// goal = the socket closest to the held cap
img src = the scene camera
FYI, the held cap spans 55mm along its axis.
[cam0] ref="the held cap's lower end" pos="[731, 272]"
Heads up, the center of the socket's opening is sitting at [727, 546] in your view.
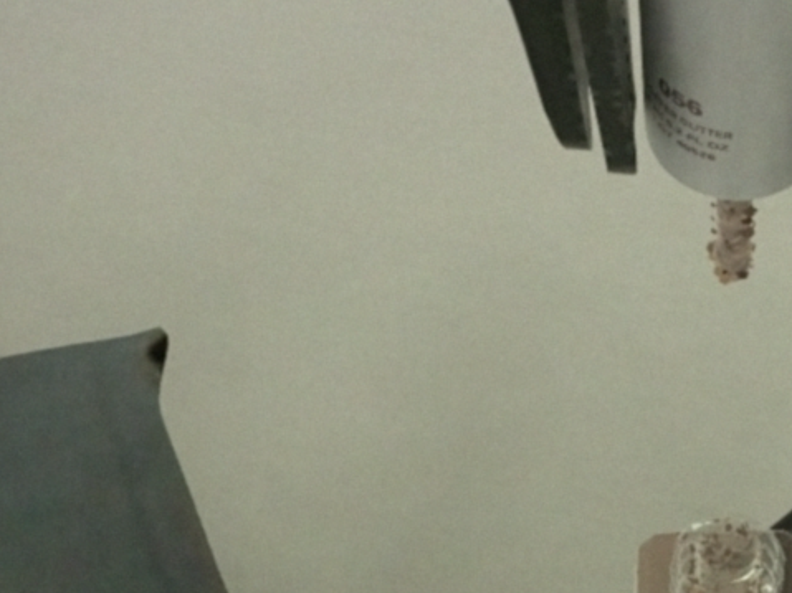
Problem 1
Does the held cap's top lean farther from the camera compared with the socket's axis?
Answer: no

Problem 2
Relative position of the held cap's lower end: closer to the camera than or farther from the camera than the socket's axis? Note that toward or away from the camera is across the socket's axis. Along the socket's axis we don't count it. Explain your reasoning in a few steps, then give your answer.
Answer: Lower end at [731, 272], socket at [727, 546]
Gap along the axis ≈ 35.2 mm
Pushed straight in, it lands at [727, 533]
Its miss has a component of 12.5 px farther from the camera
Scale that way ≈ 6.98 px/mm
Offset = 12.5 / 6.98 = 1.8 mm
Answer: farther

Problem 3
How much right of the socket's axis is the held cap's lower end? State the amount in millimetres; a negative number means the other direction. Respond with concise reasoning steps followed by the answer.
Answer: Lower end at [731, 272], socket at [727, 546]
Gap along the axis ≈ 35.2 mm
Pushed straight in, it lands at [727, 533]
Its miss has a component of 0.6 px left
Scale that way ≈ 9.52 px/mm
Offset = 0.6 / 9.52 = 0.1 mm
Answer: -0.1

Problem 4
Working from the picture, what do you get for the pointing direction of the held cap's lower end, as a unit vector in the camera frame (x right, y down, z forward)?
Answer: [-0.05, 0.40, 0.91]

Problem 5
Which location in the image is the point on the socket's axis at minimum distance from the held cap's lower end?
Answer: [731, 284]

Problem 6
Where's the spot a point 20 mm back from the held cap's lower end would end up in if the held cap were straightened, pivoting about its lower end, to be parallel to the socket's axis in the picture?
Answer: [734, 87]
